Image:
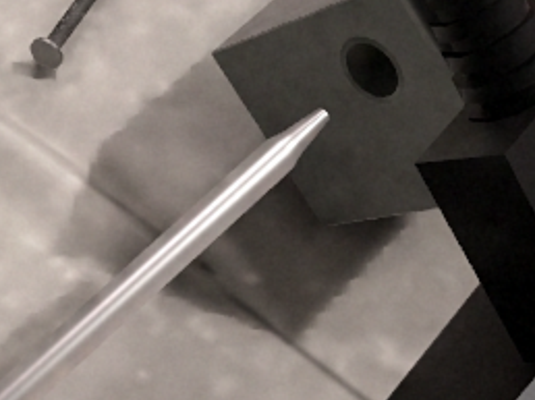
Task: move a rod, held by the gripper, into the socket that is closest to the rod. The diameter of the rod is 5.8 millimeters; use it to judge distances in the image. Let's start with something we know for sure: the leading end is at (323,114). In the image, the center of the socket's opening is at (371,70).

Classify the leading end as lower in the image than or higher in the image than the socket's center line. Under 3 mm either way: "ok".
ok

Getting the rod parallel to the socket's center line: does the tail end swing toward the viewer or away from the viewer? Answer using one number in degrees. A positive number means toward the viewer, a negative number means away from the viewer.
8.3
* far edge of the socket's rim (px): (357,84)
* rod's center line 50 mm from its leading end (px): (85,330)
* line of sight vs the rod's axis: 62.1°
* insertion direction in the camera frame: [0.65, -0.64, 0.41]
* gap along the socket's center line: 12 mm
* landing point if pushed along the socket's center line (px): (371,69)
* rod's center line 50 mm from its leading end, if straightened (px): (101,323)
